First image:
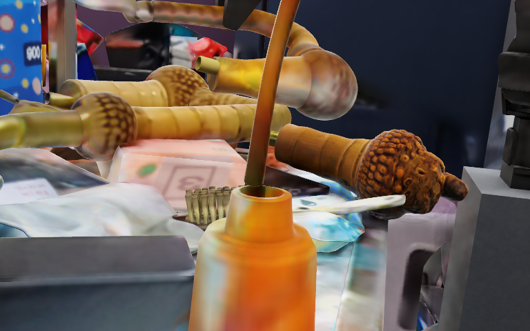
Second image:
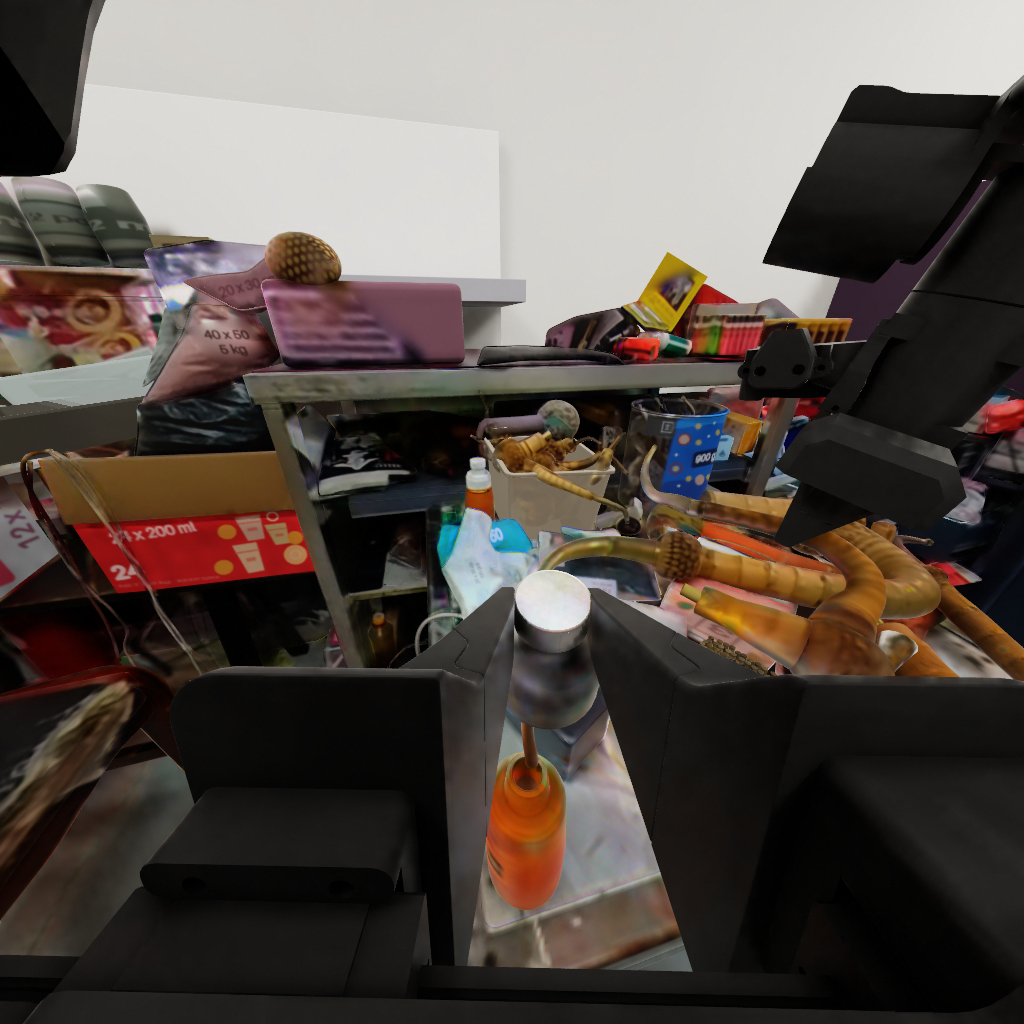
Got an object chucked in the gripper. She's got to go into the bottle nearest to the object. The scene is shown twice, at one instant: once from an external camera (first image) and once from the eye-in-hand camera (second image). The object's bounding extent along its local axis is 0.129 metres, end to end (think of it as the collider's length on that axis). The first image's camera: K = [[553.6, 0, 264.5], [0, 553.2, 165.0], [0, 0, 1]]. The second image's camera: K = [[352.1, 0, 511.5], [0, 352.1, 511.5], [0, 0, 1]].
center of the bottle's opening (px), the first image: (261, 191)
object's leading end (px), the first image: (252, 184)
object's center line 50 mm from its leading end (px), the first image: (284, 41)
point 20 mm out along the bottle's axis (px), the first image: (266, 133)
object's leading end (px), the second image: (531, 761)
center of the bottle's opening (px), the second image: (527, 773)
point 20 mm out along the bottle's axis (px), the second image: (528, 750)
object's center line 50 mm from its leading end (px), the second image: (535, 717)
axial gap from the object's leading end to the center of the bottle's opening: 1 mm
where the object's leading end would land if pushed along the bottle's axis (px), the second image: (531, 762)
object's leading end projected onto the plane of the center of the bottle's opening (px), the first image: (252, 187)
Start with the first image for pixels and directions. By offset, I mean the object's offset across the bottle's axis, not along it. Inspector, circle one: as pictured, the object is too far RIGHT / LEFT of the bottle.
Left
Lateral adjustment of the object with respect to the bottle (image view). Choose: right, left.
Right
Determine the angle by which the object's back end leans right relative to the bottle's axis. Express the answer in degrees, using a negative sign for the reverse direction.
8
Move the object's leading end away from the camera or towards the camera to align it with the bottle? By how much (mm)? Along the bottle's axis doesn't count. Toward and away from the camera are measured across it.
towards, 4 mm
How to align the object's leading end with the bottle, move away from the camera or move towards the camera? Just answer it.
towards
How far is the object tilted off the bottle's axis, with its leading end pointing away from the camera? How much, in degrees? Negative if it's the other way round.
4
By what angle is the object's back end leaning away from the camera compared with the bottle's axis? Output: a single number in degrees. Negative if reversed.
-4
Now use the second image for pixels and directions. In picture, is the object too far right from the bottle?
Yes
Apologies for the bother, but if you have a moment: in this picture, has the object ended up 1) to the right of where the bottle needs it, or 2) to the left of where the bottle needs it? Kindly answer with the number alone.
1
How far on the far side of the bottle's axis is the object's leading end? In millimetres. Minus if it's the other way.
5
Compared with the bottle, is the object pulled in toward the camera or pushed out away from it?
Pushed out
